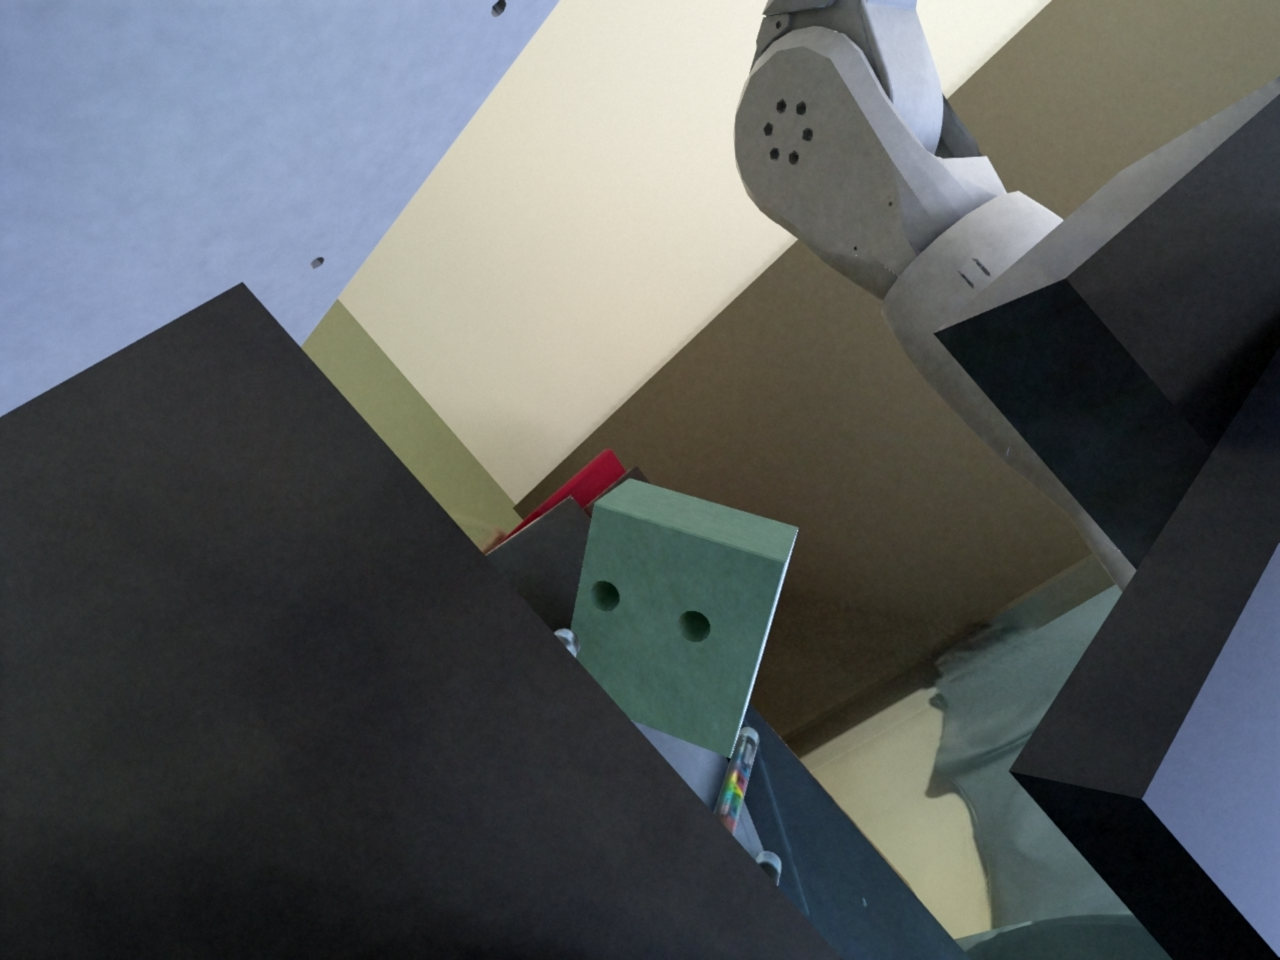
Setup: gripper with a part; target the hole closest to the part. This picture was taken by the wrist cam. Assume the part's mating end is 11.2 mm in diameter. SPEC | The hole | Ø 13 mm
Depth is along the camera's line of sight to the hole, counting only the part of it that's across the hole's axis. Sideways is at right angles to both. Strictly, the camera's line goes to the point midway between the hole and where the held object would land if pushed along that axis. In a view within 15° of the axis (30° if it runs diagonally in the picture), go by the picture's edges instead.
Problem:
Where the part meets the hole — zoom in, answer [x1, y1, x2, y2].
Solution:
[540, 550, 650, 660]
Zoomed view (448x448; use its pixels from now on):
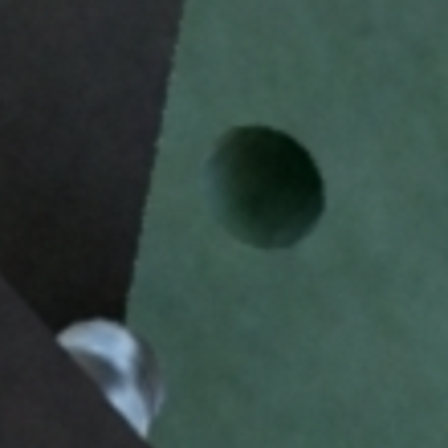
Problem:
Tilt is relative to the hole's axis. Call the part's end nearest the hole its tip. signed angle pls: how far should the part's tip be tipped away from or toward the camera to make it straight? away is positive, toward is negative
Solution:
-15°
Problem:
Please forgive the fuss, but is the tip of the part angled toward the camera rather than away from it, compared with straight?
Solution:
No
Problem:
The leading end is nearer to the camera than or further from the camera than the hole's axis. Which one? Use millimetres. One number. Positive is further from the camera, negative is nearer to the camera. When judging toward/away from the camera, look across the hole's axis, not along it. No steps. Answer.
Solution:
7.2
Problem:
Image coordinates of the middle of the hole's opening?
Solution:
(262, 187)
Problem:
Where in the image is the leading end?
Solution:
(103, 379)
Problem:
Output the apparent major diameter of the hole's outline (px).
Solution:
134
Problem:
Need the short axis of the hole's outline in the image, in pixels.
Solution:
115
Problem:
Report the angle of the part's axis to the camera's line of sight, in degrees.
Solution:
22
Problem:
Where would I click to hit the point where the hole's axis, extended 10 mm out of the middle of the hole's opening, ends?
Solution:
(223, 228)
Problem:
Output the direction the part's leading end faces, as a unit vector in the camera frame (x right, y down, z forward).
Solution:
[0.08, -0.10, 0.99]
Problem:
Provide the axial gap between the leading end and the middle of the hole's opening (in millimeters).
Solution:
29.4
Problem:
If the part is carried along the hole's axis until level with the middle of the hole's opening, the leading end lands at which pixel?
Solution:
(227, 243)
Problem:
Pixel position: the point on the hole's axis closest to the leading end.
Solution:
(140, 318)
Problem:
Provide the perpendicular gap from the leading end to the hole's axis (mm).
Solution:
7.3
